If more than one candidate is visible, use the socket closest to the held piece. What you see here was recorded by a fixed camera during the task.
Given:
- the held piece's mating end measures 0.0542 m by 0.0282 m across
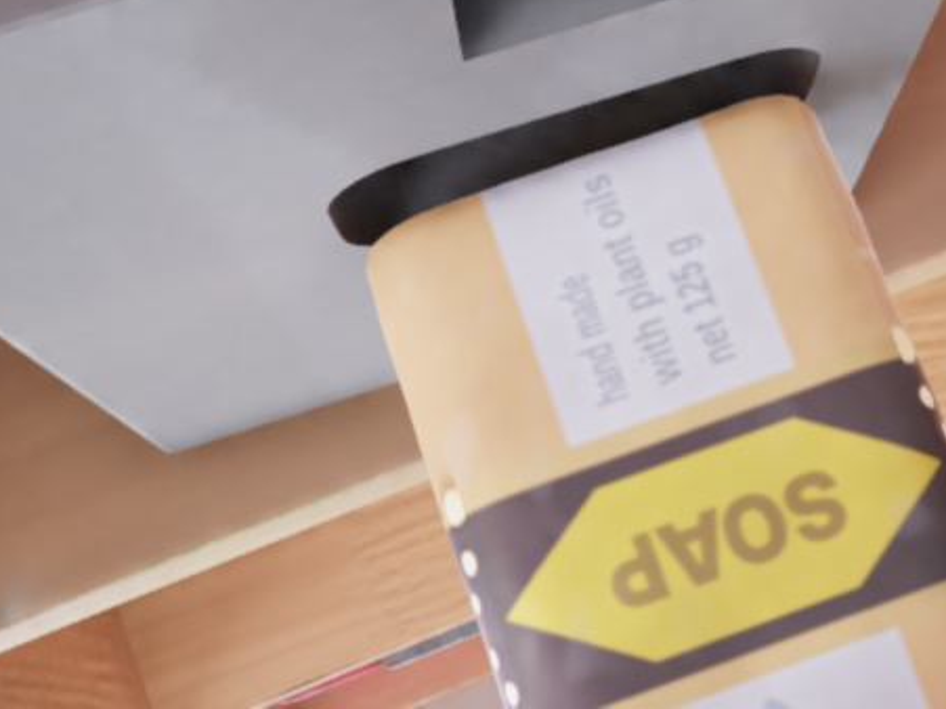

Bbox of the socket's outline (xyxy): [328, 48, 819, 246]
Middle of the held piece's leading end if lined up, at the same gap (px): (581, 162)
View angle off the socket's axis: 73.3 deg
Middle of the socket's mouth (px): (577, 151)
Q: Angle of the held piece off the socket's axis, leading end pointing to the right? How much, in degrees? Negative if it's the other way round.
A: -1.5
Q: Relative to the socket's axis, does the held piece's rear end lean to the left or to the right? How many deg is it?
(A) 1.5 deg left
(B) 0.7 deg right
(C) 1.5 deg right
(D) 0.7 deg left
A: C
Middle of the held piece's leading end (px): (583, 176)
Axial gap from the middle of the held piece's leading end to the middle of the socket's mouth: 1.4 mm
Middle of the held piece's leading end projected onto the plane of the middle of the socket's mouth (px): (580, 165)
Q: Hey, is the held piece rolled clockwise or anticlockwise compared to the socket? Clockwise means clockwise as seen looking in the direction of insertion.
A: Anticlockwise
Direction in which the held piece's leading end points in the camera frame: [-0.34, -0.91, 0.25]
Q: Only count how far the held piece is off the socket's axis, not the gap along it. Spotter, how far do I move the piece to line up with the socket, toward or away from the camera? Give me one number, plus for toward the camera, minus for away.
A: +5.5 mm
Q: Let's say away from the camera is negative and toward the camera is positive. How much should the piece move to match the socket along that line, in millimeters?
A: +5.5 mm
